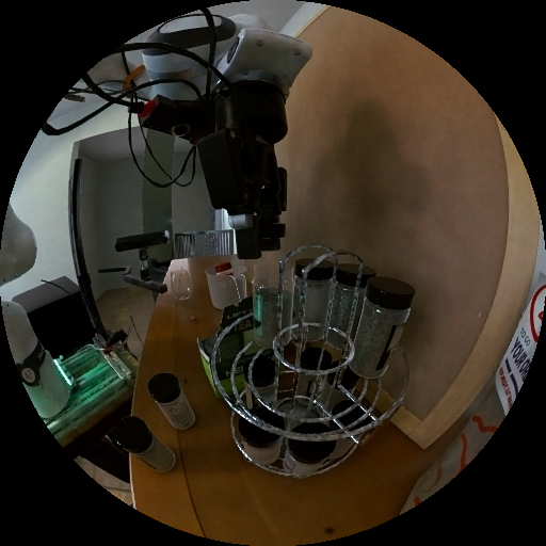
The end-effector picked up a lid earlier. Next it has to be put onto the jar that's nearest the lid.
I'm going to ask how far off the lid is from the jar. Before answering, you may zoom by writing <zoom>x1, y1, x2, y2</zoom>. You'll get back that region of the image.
<zoom>200, 220, 310, 330</zoom>
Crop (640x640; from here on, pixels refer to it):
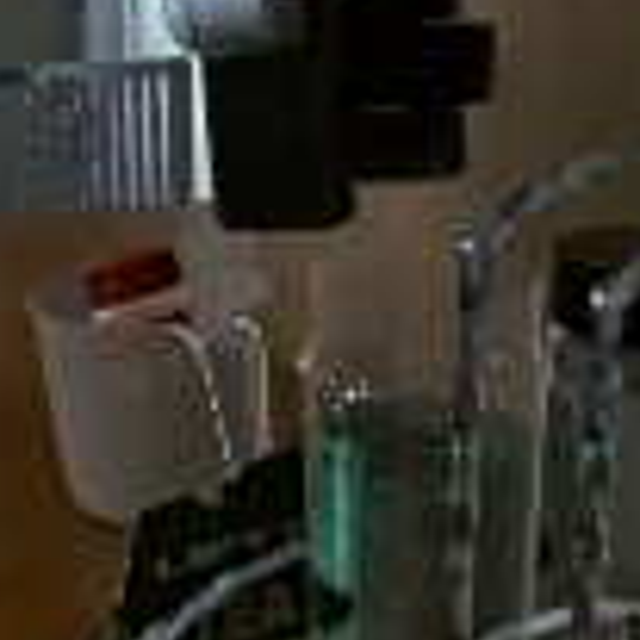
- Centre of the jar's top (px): (425, 349)
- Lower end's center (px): (362, 93)
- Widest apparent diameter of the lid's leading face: 265 px
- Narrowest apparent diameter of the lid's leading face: 28 px
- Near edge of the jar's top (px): (428, 395)
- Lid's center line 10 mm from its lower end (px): (363, 33)
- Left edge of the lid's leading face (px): (229, 91)
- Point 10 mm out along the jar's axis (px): (426, 294)
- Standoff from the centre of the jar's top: 45 mm
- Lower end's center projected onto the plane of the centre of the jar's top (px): (361, 346)
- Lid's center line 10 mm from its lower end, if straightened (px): (362, 33)

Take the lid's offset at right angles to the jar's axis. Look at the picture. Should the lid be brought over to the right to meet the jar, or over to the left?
right

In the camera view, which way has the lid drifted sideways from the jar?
To the left

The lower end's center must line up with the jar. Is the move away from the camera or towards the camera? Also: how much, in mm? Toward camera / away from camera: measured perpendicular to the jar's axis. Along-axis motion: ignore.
Can't tell exactly from this view: somewhere between 11 mm towards and 3 mm away. I'd look again from closer, or from another side.
